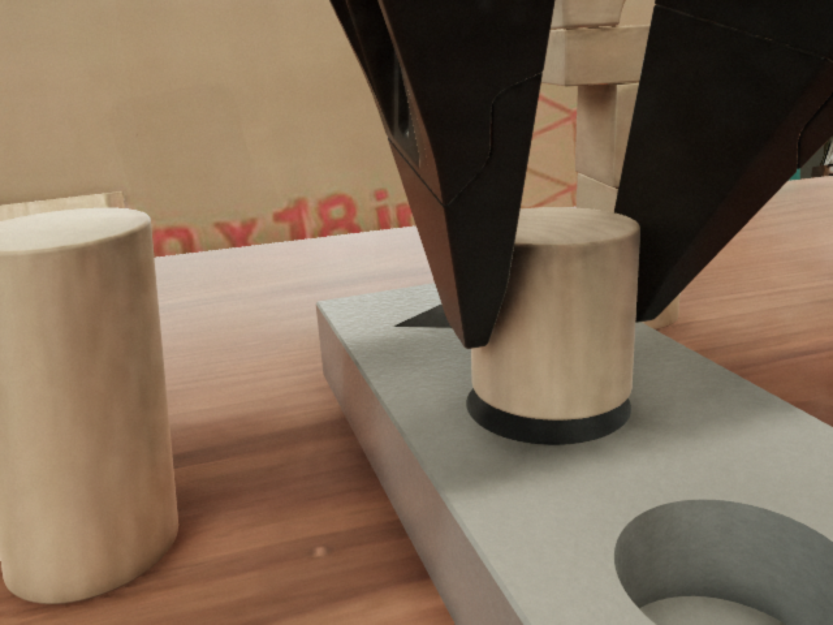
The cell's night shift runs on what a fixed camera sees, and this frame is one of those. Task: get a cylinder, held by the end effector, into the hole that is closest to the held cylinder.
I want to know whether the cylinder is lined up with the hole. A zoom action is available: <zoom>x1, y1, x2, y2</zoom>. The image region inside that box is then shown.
<zoom>370, 200, 740, 570</zoom>
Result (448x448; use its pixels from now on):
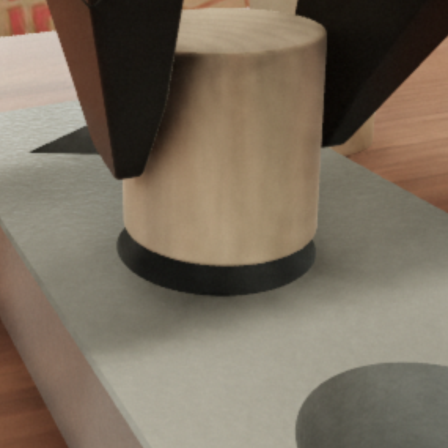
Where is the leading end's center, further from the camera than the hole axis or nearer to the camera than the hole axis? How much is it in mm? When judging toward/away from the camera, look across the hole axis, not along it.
Nearer, 2.5 mm
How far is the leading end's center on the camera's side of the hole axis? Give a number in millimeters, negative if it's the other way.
2.5
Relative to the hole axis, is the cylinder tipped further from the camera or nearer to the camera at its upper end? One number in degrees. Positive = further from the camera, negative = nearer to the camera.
1
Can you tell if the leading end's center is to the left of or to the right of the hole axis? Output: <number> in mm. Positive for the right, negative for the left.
0.6
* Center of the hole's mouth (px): (214, 244)
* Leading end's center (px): (218, 222)
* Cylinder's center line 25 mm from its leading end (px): (221, 62)
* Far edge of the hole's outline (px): (214, 202)
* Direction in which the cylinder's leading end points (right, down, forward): [0.04, 0.94, 0.34]
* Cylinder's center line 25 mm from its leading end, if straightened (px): (220, 63)
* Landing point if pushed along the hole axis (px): (217, 252)
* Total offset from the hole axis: 2.6 mm
